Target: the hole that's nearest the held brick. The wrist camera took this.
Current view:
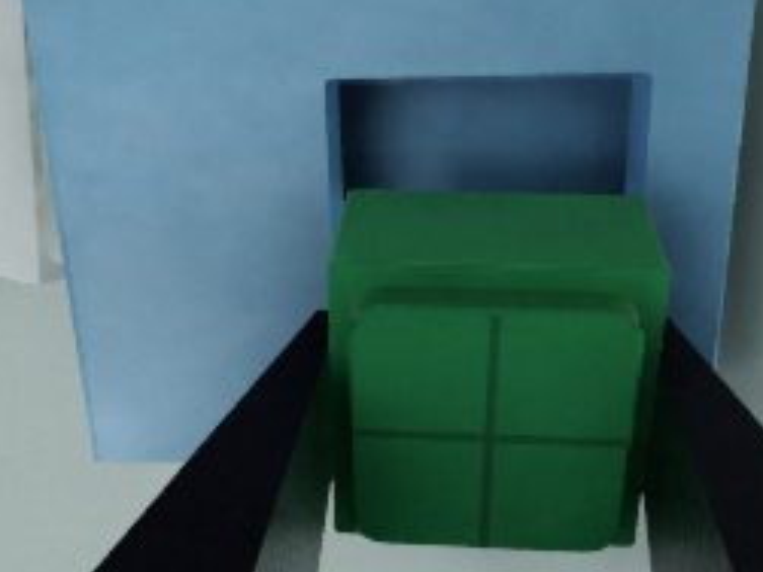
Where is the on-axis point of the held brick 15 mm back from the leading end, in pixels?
[489, 391]
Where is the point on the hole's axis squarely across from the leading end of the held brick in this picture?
[485, 245]
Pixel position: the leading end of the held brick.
[488, 325]
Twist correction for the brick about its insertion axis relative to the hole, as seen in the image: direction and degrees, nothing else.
counterclockwise 1.9°
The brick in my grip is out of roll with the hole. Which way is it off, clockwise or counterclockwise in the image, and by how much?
Clockwise, by 1.9°.
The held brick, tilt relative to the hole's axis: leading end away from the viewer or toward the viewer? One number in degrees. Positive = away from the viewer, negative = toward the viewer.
-3.8
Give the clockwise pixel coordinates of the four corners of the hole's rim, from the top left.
[323, 79], [653, 71], [631, 373], [338, 373]
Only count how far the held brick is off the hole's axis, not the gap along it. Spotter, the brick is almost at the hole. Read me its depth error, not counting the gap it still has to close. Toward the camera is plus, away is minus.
-9.5 mm
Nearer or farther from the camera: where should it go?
nearer
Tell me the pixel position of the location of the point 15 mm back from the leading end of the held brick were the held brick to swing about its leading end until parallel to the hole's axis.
[491, 382]
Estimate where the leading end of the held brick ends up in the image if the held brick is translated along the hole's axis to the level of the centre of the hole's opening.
[487, 311]
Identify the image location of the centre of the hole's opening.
[484, 233]
